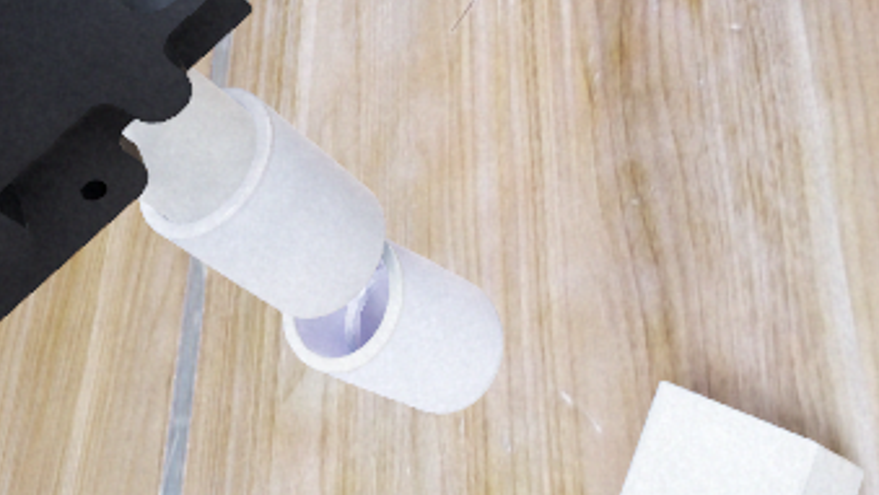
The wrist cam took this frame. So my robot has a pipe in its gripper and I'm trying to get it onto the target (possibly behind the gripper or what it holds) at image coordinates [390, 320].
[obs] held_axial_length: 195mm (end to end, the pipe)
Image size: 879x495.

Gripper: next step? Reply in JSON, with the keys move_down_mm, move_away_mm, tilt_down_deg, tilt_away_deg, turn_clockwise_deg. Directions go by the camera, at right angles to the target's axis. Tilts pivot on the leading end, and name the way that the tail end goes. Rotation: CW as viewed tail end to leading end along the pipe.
{"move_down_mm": 8.4, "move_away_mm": -1.7, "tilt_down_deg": 7, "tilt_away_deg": 1, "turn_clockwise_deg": 0}
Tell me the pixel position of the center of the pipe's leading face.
(321, 246)
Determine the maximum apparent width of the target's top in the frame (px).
115 px
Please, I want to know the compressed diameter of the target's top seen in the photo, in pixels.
92 px
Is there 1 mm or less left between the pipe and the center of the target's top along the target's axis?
No
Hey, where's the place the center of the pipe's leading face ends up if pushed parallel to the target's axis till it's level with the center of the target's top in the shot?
(399, 284)
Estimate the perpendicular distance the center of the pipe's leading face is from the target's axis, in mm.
9 mm
